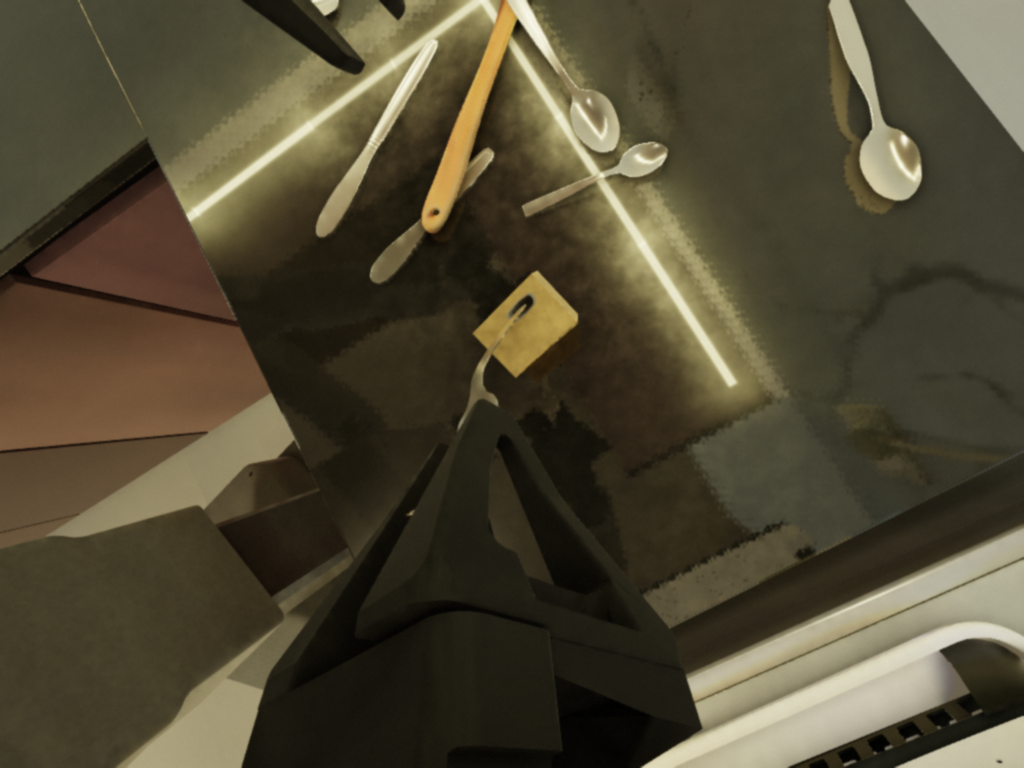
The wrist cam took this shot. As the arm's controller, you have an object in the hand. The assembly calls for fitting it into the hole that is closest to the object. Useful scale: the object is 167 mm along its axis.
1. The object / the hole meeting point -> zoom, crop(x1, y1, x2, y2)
crop(470, 260, 570, 360)
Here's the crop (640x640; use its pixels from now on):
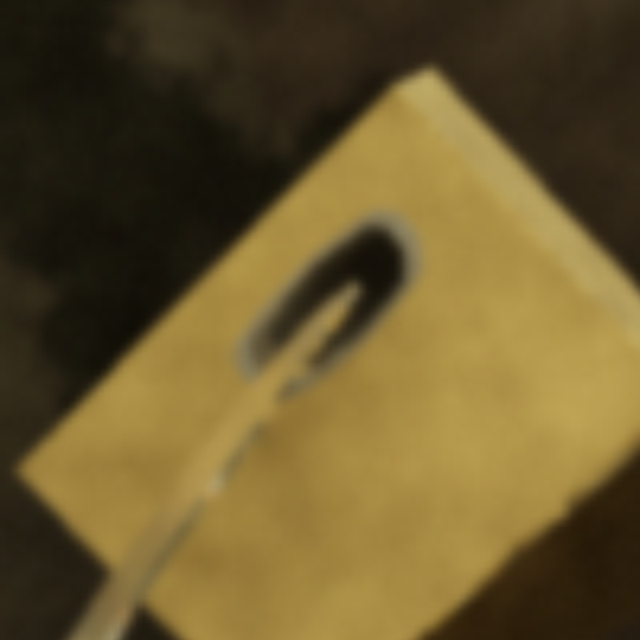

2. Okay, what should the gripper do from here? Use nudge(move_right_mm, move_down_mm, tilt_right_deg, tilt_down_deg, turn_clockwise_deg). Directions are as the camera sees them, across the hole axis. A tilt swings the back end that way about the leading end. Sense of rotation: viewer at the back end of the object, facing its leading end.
nudge(0.1, -0.3, 2, -9, 0)
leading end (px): (326, 311)
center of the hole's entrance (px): (329, 306)
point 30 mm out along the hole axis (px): (282, 351)
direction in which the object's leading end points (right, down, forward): [0.18, -0.45, 0.87]

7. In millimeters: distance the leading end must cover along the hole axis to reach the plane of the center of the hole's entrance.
Hard to tell from nearly end-on: roughly 0 to 11 mm. A look from the side would help.
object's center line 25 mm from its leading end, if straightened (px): (287, 348)
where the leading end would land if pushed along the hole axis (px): (328, 309)
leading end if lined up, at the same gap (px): (327, 308)
